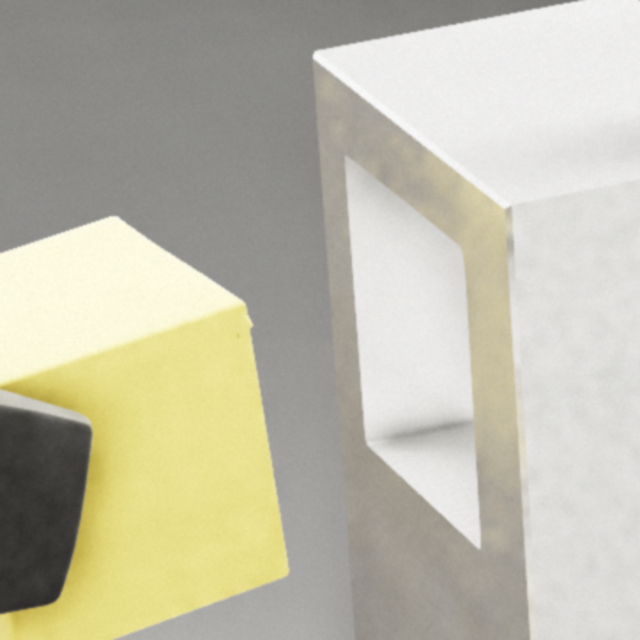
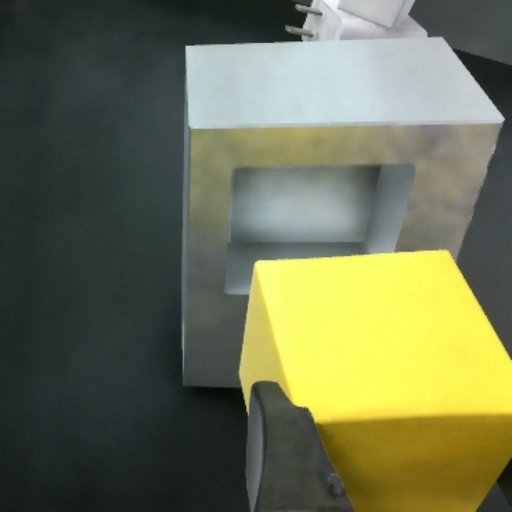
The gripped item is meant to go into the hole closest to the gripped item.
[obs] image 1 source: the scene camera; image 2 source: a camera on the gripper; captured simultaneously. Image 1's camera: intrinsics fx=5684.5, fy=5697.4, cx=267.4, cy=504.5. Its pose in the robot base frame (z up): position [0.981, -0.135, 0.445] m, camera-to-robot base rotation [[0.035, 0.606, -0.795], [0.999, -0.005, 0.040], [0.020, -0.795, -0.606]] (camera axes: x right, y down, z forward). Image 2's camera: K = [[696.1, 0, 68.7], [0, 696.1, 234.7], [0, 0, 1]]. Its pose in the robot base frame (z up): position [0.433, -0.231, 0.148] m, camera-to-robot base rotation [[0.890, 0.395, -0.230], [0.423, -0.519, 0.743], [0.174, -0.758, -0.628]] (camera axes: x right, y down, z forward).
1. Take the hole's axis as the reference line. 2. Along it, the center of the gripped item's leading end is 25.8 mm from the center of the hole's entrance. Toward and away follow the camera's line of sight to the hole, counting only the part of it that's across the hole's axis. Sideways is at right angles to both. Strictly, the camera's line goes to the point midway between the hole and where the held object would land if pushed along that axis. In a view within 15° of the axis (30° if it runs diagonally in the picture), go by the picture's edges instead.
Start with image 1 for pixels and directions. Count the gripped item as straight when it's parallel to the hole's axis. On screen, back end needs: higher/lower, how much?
Higher, 7°
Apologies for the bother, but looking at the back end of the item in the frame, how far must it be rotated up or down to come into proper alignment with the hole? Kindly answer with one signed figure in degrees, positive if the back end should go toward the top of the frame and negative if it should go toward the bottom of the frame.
+7°
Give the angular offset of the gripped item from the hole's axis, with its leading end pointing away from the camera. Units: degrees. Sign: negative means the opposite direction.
+4
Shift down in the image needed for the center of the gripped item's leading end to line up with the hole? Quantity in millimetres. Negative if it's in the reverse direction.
0.0
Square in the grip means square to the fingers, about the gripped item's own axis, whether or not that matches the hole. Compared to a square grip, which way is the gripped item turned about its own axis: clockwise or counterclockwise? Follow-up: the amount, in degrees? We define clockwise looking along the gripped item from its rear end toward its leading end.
1 degree counterclockwise
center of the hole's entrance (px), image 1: x=412, y=349
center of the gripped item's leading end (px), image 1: x=205, y=392
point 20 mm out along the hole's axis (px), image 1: x=251, y=382
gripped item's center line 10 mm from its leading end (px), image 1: x=127, y=419
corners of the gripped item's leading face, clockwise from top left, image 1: x=117, y=211, x=250, y=301, x=295, y=577, x=162, y=477
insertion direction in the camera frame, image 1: [0.93, -0.20, 0.29]
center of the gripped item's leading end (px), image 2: x=334, y=315
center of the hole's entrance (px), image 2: x=312, y=234
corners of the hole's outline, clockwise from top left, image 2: x=232, y=165, x=418, y=163, x=383, y=296, x=223, y=293
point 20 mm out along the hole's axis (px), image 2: x=327, y=295
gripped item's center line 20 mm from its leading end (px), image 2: x=366, y=402
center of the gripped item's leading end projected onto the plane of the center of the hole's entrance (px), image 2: x=313, y=234
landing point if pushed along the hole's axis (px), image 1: x=413, y=349
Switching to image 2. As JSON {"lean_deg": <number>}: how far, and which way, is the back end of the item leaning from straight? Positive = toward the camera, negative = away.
{"lean_deg": -7}
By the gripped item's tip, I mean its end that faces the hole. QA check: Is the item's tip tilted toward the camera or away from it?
The tip is tilted 7° toward the camera.
